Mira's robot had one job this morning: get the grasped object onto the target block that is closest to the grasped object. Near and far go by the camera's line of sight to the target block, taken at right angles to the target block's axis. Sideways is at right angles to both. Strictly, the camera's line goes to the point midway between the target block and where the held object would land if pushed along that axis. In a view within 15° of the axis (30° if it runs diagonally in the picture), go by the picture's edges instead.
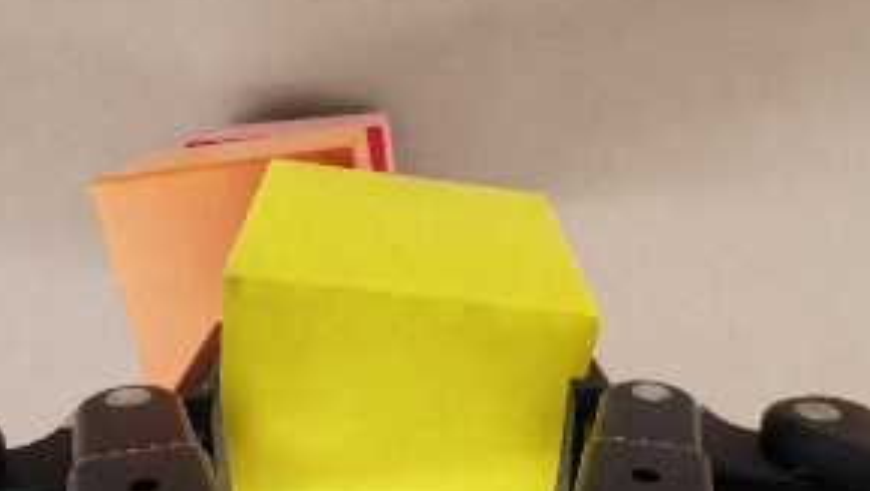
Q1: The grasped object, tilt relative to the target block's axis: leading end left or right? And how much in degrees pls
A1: left, 4°

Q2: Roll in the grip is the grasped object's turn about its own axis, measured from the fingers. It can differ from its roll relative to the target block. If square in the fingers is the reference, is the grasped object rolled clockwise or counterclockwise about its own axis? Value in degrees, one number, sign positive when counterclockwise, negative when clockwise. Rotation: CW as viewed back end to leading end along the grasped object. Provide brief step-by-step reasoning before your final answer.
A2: Across its leading end, its midline runs from (265, 285) to (519, 313)
Square in the fingers, that would run from (265, 298) to (521, 299)
So it's rolled about 7° clockwise
Final answer: -7

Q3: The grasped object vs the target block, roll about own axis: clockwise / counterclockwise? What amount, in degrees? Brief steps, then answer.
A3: Across its leading end, its midline runs from (265, 285) to (519, 313)
Matched to the target block, that would run from (268, 316) to (521, 282)
So it's rolled about 15° clockwise
Final answer: clockwise, 15°

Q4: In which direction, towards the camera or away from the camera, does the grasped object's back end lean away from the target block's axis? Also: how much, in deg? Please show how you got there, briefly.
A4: Leading end at (395, 299)
30 mm back along its center line: (396, 381)
If it were straight, that would be at (393, 352)
The difference has a component of 27.6 px away from the camera
At about 5.95 px/mm, that's 27.6 / 5.95 = 4.6 mm
Its back end leans asin(4.6 / 30) = 9° that way, so its leading end points towards the camera
Final answer: away, 9°

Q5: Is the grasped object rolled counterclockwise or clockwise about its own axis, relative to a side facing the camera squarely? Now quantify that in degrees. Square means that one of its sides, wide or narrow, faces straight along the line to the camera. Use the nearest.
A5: clockwise, 7°

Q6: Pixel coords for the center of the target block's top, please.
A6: (249, 291)

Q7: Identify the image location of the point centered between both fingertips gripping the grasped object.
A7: (393, 365)

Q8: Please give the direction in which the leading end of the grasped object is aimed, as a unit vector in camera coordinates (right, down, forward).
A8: [-0.07, -0.52, 0.85]

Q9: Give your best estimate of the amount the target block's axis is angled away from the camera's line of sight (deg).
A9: 19°

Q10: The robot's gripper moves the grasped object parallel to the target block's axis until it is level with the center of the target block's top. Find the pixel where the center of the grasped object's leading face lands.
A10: (395, 290)
